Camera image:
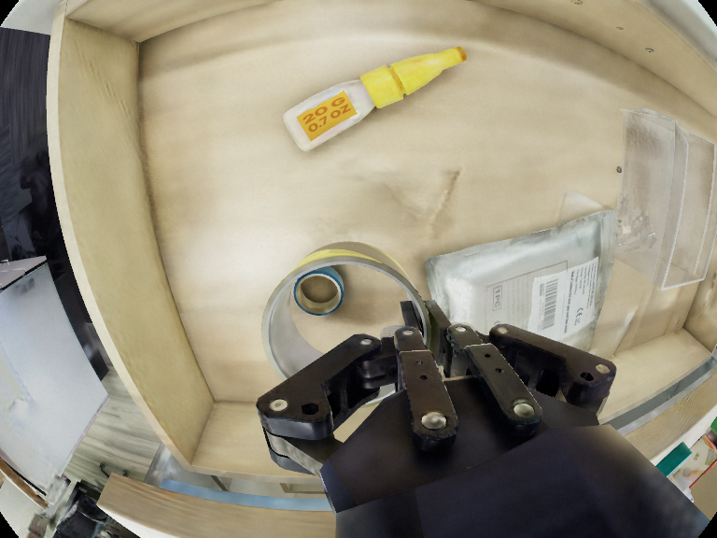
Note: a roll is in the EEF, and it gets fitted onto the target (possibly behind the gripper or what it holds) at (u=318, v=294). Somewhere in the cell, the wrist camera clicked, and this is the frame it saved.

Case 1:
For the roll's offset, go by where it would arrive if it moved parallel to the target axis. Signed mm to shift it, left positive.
20.9 mm

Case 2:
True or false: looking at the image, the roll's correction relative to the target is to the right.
False

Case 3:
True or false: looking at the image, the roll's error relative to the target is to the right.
True

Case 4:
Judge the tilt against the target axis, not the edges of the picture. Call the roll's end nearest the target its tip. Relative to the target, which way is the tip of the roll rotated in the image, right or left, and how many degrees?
Right, 4 degrees

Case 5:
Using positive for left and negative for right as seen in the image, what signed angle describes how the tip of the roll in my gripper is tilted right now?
-4°

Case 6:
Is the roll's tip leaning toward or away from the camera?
It's leaning away from the camera.

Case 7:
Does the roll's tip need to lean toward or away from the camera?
It needs to lean toward the camera.

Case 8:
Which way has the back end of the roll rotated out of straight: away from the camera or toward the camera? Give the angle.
Toward the camera, 11°

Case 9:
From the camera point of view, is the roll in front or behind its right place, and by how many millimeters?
Behind, 2.4 mm

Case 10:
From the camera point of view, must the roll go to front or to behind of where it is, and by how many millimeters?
To front, 2.4 mm
